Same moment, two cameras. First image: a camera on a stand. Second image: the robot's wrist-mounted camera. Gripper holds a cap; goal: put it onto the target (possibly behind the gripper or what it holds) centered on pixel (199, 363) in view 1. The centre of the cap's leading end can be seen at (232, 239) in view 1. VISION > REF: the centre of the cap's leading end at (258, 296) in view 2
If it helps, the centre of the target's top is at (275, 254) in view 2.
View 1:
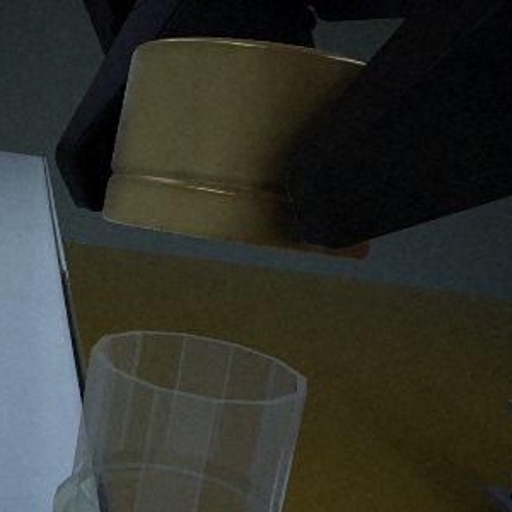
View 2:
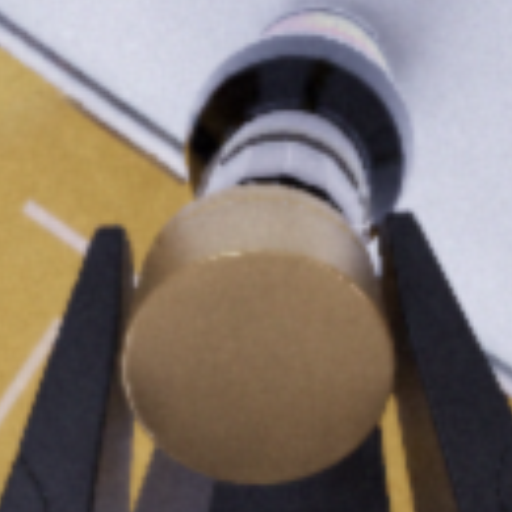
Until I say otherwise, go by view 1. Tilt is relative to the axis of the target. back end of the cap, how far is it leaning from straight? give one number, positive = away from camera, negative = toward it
+7.2°
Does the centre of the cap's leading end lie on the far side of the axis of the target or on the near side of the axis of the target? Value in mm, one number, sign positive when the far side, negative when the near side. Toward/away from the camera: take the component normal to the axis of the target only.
-1
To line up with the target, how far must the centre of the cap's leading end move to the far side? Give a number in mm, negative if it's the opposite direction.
1
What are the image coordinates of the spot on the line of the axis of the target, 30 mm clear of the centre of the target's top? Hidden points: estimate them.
(236, 161)
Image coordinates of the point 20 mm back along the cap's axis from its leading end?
(256, 96)
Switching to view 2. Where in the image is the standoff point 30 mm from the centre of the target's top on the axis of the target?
(264, 323)
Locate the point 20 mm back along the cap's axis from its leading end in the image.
(263, 362)
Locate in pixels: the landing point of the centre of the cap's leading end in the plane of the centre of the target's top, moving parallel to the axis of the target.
(266, 255)
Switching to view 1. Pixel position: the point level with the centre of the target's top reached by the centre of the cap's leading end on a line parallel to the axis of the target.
(208, 367)
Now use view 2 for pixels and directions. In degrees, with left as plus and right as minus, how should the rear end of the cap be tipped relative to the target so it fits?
+6.3°
